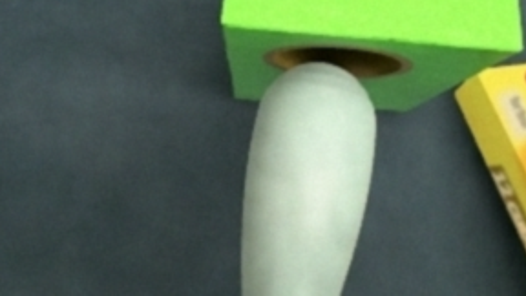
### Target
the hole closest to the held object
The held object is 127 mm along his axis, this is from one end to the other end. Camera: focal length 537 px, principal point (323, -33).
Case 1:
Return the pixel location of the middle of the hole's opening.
(337, 63)
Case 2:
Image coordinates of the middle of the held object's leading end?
(325, 65)
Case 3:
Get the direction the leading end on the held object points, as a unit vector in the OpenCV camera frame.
[0.15, -0.85, 0.51]
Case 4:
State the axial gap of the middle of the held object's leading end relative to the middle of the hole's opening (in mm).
0.7 mm
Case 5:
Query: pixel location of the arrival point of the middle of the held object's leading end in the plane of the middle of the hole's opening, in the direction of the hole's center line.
(325, 63)
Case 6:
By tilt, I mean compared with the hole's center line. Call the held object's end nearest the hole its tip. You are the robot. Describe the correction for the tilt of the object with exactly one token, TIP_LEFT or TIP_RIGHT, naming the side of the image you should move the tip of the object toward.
TIP_LEFT
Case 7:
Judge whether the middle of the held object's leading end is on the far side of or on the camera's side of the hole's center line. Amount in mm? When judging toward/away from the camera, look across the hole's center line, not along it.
Can't tell exactly from this view: probably between 5.0 mm to the camera's side and 5.0 mm to the far side. I'd look again from closer, or from another side.
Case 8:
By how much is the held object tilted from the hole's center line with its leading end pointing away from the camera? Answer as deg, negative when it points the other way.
8.0
